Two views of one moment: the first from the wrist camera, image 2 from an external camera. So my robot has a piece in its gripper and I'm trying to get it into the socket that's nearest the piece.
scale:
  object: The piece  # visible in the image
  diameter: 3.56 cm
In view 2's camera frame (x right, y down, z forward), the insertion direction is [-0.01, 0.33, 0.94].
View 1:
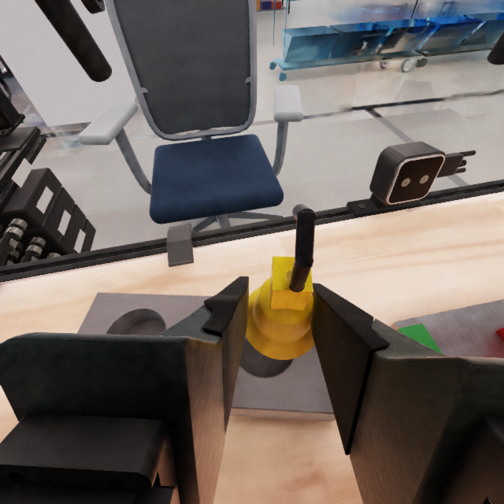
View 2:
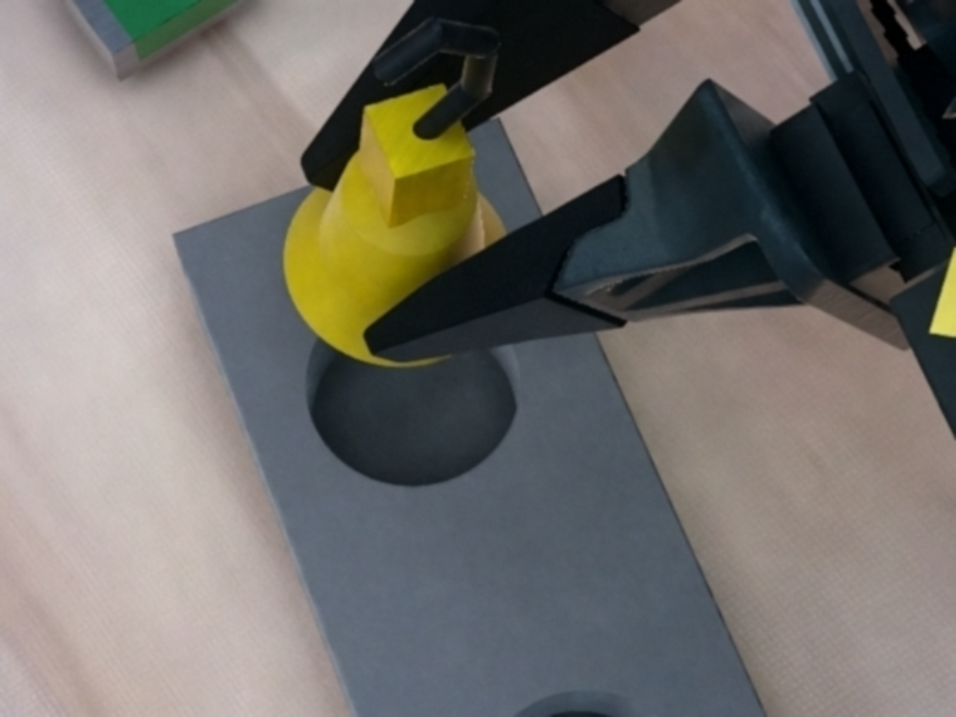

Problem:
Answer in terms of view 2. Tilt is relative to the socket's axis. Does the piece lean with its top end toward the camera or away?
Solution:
away
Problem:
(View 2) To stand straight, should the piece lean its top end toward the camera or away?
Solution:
toward
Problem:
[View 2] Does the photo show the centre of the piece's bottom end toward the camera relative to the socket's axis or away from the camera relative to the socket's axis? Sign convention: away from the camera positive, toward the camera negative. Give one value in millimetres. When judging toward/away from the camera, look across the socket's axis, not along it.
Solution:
7
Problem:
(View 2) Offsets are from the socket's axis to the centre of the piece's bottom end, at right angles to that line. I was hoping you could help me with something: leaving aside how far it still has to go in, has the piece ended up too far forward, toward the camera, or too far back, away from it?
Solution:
back
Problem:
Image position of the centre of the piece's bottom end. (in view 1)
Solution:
(280, 317)
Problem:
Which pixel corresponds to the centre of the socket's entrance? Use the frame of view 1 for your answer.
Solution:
(264, 342)
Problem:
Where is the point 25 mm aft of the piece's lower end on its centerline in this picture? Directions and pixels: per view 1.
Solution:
(286, 296)
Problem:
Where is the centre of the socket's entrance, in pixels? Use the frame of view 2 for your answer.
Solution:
(412, 383)
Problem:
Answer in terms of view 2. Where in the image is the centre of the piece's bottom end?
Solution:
(398, 261)
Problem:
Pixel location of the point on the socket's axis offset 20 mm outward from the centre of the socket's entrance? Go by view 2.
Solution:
(410, 343)
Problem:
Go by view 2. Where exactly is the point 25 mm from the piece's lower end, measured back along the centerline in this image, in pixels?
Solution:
(410, 189)
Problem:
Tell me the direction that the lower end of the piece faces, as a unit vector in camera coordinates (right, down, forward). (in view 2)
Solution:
[-0.10, 0.38, 0.92]
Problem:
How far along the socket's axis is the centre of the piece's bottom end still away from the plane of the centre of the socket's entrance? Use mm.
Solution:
38 mm
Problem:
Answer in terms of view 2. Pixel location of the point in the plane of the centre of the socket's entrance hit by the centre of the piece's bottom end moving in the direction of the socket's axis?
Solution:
(403, 343)
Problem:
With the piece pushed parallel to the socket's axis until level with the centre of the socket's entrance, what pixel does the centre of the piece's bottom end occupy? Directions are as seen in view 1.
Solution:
(276, 345)
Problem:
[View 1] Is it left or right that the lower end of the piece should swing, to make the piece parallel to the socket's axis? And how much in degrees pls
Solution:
Right, 1.3°
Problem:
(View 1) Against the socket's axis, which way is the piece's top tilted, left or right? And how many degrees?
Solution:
Right, 1.3°
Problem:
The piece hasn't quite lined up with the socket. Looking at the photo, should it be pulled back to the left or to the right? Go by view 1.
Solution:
It should be pulled back to the left.
